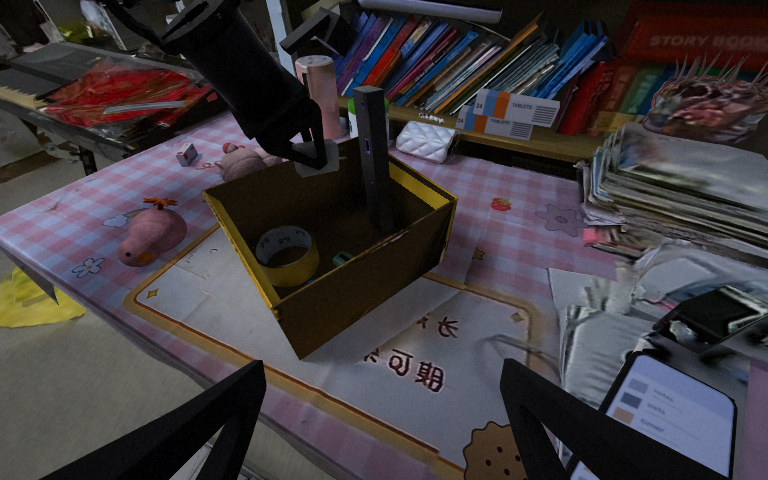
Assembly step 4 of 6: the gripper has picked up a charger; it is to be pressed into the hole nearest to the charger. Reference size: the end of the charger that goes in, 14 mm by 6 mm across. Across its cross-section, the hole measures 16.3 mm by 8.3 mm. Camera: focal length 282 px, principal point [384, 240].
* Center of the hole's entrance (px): [367, 146]
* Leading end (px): [345, 152]
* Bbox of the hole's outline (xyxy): [365, 139, 369, 153]
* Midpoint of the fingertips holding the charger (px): [317, 161]
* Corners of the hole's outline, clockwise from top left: [365, 139], [368, 141], [369, 153], [366, 151]
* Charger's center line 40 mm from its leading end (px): [316, 157]
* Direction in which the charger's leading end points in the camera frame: [0.84, -0.29, 0.46]
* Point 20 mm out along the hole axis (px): [353, 150]
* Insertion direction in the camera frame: [0.86, -0.37, 0.35]
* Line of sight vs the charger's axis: 65.7 degrees
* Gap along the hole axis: 29 mm
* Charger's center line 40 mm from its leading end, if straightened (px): [316, 161]
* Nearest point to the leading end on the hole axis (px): [347, 152]
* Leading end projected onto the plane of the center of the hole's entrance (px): [366, 146]
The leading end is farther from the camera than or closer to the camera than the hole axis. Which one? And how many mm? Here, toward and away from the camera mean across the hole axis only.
Unclear from this view: somewhere between 3 mm closer and 11 mm farther. I'd look again from closer, or from another side.
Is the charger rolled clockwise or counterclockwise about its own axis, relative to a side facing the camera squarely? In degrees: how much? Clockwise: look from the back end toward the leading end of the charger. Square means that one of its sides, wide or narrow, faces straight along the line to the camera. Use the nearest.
Hard to tell from this view: somewhere between 39.0 degrees clockwise and 2.0 degrees counterclockwise. A closer look or another angle would help.
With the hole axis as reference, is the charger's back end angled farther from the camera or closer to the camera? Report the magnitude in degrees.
Closer, 4.8 degrees
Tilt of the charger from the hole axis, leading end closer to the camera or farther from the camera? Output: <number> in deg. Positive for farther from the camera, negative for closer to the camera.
4.8
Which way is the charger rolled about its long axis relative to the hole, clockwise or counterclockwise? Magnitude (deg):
Unclear from this view: somewhere between 30.0 degrees clockwise and 11.0 degrees counterclockwise. I'd look again from closer, or from another side.
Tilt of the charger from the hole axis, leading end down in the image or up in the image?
Down
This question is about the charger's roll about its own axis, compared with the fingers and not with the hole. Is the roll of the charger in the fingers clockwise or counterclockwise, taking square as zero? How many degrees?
Hard to tell from this view: probably between 3.0 degrees counterclockwise and 44.0 degrees counterclockwise. A closer look or another angle would help.
